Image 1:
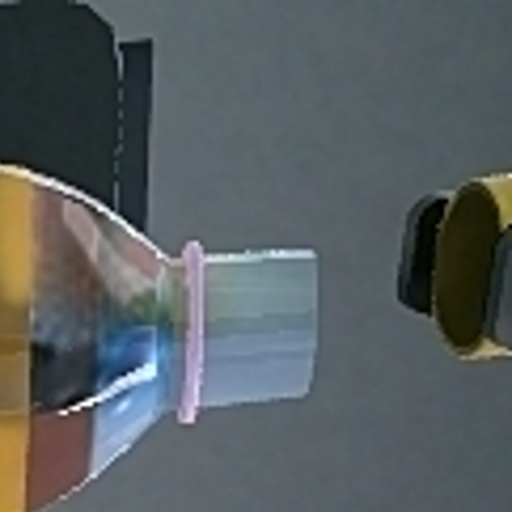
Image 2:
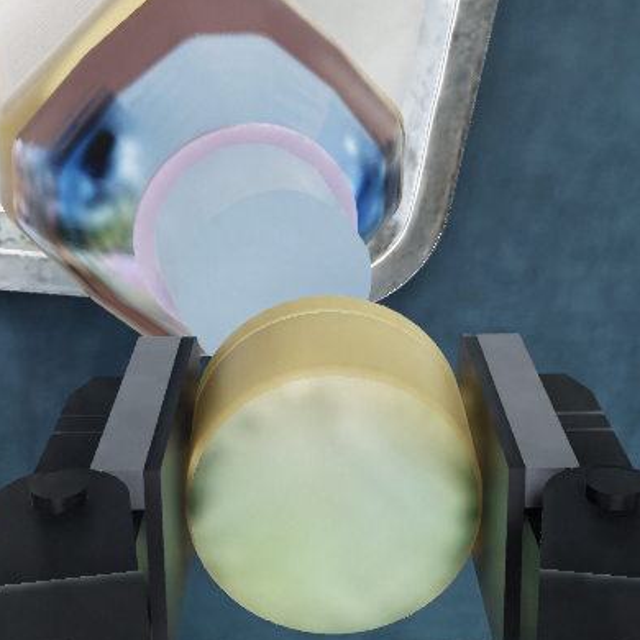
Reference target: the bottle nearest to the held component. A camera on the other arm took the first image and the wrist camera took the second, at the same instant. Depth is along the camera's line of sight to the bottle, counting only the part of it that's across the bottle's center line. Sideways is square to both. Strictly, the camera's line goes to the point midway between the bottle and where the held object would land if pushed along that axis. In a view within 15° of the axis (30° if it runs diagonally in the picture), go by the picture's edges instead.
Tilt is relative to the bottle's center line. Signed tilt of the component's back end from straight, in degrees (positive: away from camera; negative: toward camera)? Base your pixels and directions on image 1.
+13°

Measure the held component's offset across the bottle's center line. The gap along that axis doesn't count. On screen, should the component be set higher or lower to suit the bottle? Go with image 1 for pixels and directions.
lower

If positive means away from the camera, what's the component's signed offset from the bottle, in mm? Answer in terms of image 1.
-3 mm

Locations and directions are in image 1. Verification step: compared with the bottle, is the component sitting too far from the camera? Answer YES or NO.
NO
